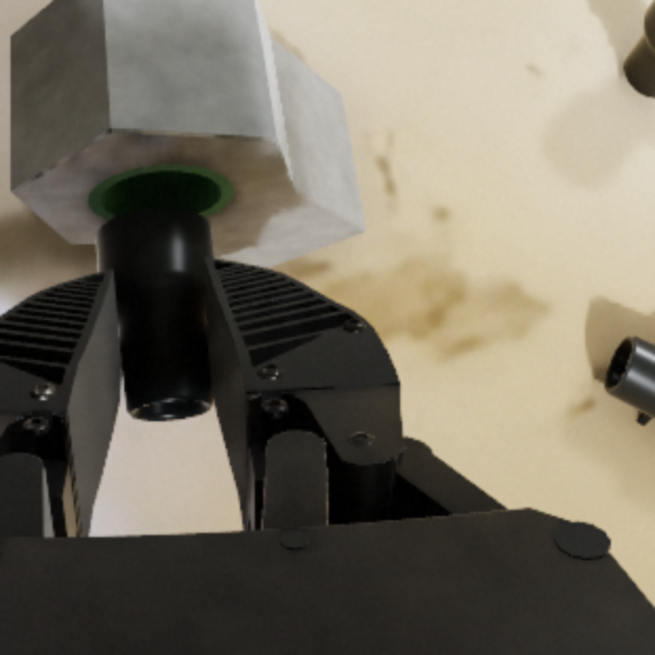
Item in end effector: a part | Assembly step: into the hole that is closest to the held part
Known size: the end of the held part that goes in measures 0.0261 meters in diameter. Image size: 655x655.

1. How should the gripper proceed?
Swing the part's back end 4° to the far side, pivoting on its leading end. Shift the part 2 mm right and 6 mm to the near side. Then slide it straight in.
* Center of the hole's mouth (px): (161, 198)
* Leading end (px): (153, 234)
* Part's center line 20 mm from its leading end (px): (161, 316)
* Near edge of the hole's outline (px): (159, 171)
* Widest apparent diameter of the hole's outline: 120 px
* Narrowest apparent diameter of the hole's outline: 49 px
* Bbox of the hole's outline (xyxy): [101, 171, 220, 221]
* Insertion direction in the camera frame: [-0.05, -0.96, 0.28]

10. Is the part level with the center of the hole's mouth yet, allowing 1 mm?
No
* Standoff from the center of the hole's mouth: 6 mm
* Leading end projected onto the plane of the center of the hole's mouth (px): (151, 209)
